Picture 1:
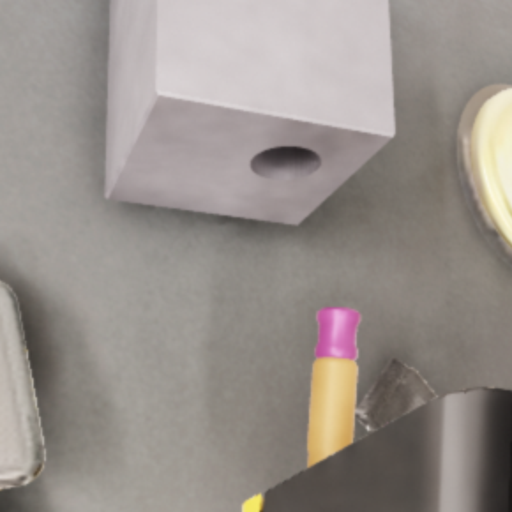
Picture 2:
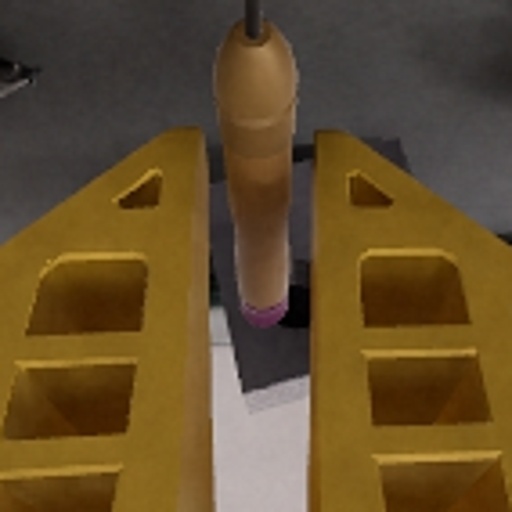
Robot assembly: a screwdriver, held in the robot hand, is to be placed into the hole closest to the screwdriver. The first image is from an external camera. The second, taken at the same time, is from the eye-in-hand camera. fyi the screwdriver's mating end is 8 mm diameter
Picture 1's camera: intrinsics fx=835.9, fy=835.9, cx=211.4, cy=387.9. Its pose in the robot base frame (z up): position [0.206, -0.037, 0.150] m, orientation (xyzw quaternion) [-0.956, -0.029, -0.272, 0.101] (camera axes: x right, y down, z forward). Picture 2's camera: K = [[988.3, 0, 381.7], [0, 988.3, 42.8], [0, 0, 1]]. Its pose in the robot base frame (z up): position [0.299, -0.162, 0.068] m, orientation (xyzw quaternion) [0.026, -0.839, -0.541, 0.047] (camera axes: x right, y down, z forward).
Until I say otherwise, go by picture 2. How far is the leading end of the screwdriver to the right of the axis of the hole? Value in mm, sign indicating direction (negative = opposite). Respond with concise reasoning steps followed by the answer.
Leading end at (264, 304), hole at (296, 293)
Gap along the axis ≈ 30.0 mm
Pushed straight in, it lands at (266, 331)
Its miss has a component of 28.9 px to the left
Scale that way ≈ 5.11 px/mm
Offset = 28.9 / 5.11 = 5.7 mm
=> -5.7
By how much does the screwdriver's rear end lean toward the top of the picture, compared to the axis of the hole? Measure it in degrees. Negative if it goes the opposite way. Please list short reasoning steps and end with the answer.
Leading end at (264, 304)
50 mm back along its center line: (259, 175)
If it were straight, that would be at (259, 233)
The difference has a component of 59.5 px toward the top of the picture
At about 7.93 px/mm, that's 59.5 / 7.93 = 7.5 mm
Its rear end leans asin(7.5 / 50) = 9° that way, so its leading end points toward the bottom of the picture
=> 9
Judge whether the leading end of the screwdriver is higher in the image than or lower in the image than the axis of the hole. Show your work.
Leading end at (264, 304), hole at (296, 293)
Gap along the axis ≈ 30.0 mm
Pushed straight in, it lands at (266, 331)
Its miss has a component of 38.0 px toward the bottom of the picture
Scale that way ≈ 5.2 px/mm
Offset = 38.0 / 5.2 = 7.3 mm
=> Lower
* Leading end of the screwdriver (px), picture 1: (339, 310)
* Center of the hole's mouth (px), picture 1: (285, 163)
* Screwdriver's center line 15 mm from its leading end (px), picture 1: (333, 393)
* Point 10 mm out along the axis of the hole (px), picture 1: (286, 212)
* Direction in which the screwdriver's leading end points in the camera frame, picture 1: [0.08, -0.99, 0.08]
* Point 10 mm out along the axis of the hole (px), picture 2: (297, 284)
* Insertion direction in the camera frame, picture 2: [-0.10, 0.41, 0.91]
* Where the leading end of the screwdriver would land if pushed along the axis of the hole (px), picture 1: (333, 156)
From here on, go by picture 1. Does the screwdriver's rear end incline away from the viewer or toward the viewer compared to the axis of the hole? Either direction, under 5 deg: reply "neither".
Away
